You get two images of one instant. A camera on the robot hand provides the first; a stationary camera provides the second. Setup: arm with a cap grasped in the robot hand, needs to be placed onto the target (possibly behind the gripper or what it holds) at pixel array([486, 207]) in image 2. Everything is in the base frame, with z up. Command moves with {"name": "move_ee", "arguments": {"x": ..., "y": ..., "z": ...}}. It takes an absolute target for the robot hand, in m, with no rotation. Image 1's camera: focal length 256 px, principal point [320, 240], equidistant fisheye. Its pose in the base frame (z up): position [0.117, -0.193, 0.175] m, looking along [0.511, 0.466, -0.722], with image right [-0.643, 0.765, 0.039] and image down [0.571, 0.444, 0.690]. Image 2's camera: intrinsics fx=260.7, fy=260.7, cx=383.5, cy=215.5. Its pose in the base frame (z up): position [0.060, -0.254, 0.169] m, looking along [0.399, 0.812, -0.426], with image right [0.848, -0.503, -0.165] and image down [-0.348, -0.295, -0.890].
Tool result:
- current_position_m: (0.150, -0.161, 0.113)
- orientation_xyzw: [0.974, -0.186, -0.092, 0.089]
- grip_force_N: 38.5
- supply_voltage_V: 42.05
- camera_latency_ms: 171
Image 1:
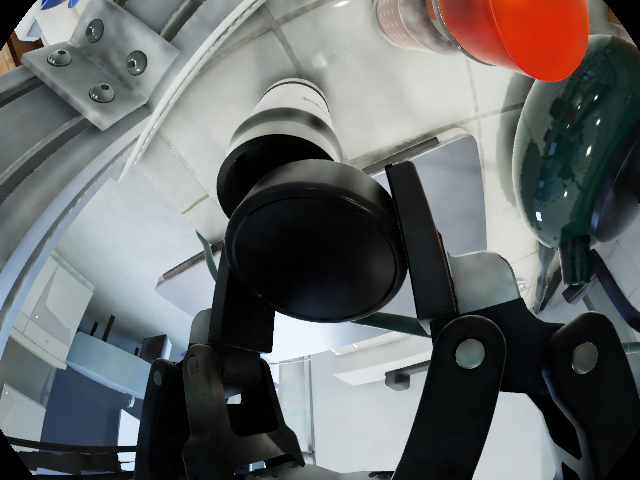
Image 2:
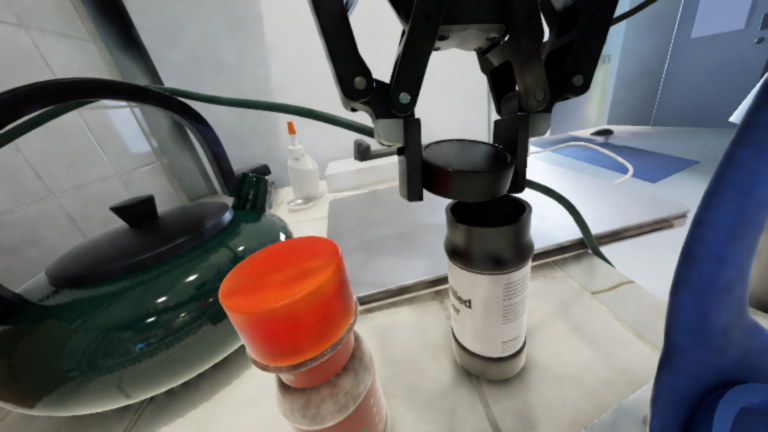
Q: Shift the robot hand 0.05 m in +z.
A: {"name": "move_ee", "arguments": {"x": 0.150, "y": -0.161, "z": 0.163}}
